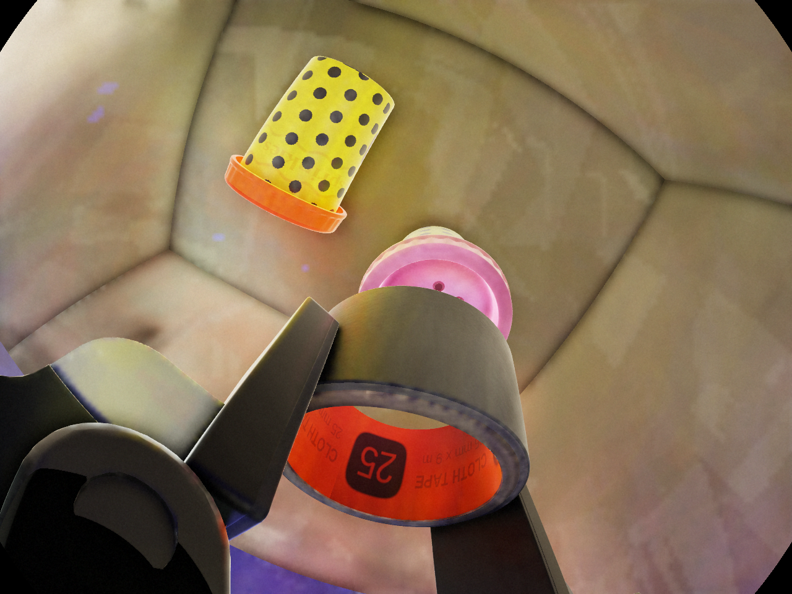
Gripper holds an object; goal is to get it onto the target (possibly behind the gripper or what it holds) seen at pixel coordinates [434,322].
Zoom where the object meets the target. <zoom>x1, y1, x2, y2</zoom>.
<zoom>260, 150, 680, 570</zoom>
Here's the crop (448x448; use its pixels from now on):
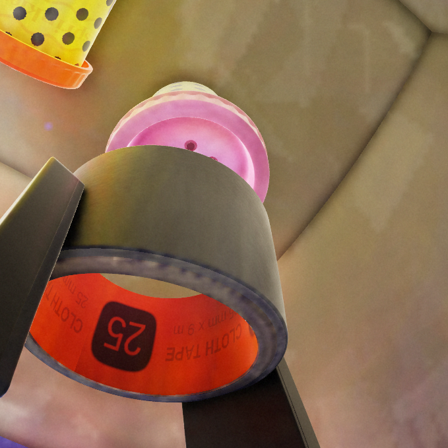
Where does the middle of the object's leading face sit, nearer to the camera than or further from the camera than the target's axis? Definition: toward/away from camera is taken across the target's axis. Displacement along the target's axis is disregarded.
Nearer
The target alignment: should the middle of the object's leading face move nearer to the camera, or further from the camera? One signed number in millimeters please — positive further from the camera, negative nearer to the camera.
3
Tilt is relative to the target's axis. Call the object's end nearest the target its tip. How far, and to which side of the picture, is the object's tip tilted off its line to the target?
3° to the right
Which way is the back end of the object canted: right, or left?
It's canted left.
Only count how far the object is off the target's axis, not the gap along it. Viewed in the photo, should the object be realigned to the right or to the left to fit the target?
Right
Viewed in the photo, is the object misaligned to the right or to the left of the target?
Left
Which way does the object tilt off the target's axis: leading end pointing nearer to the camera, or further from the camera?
Nearer
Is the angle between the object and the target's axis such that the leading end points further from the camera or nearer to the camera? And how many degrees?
Nearer, 4°
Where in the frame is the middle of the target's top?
[185, 184]
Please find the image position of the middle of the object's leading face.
[159, 242]
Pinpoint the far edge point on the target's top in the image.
[180, 250]
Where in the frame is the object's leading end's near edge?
[161, 143]
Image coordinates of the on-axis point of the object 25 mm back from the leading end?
[136, 345]
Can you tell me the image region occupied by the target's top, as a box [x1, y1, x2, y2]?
[101, 101, 269, 250]
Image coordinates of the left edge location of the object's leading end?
[56, 228]
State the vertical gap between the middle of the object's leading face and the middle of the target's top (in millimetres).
31 mm
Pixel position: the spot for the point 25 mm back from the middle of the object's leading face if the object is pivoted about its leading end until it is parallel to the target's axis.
[146, 341]
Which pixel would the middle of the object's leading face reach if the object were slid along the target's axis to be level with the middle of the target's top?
[167, 174]
